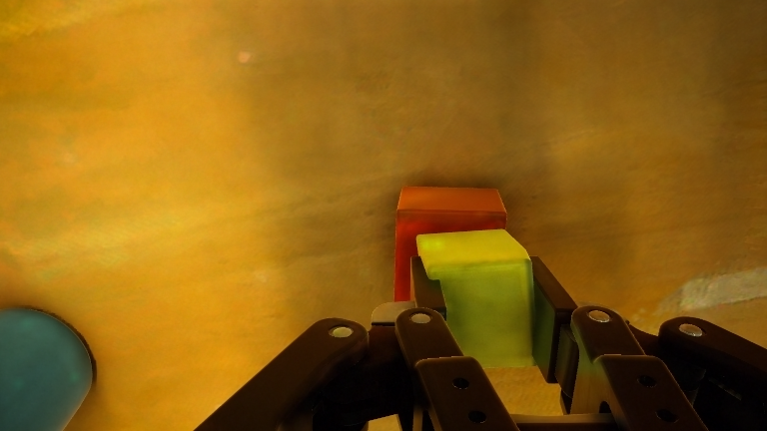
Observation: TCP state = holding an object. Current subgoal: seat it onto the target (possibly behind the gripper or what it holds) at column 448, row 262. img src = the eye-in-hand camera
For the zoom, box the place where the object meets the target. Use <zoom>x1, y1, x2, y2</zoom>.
<zoom>340, 160, 570, 390</zoom>
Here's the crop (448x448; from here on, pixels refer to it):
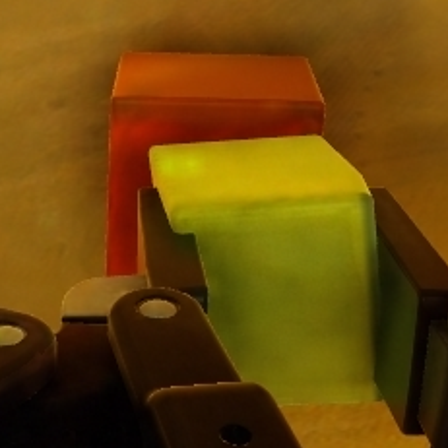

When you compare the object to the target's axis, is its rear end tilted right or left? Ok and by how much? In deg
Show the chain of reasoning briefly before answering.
Leading end at [244, 226]
20 mm back along its center line: [253, 281]
If it were straight, that would be at [253, 283]
The difference has a component of 0.3 px right
At about 6.53 px/mm, that's 0.3 / 6.53 = 0.0 mm
Its rear end leans asin(0.0 / 20) = 0° that way
Final answer: 0°

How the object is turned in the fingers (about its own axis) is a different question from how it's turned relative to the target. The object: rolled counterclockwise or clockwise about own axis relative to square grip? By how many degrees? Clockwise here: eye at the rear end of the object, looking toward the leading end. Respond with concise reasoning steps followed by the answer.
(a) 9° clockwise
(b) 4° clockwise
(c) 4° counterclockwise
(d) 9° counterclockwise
Across its leading end, its midline runs from [160, 235] to [329, 217]
Square in the fingers, that would run from [159, 223] to [329, 229]
So it's rolled about 9° counterclockwise
Final answer: d

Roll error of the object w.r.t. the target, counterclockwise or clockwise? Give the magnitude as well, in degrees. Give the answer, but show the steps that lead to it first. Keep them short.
Across its leading end, its midline runs from [160, 235] to [329, 217]
Matched to the target, that would run from [159, 223] to [329, 229]
So it's rolled about 9° counterclockwise
Final answer: Counterclockwise, 9°

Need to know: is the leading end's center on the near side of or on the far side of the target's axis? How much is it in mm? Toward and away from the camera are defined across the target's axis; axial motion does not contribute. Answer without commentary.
Far side, 4.4 mm

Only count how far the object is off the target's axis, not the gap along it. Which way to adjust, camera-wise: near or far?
Near.

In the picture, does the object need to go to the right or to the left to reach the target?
It needs to go to the left.

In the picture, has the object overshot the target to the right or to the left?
It has overshot to the right.

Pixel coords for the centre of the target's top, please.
[211, 199]

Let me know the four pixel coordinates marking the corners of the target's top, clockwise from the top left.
[106, 96], [327, 102], [310, 296], [104, 288]

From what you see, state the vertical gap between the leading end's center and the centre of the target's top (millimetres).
3.3 mm

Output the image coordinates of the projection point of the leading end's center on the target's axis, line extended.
[212, 207]

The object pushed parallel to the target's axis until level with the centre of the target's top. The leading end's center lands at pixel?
[242, 218]

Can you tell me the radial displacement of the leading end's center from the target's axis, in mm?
6.6 mm
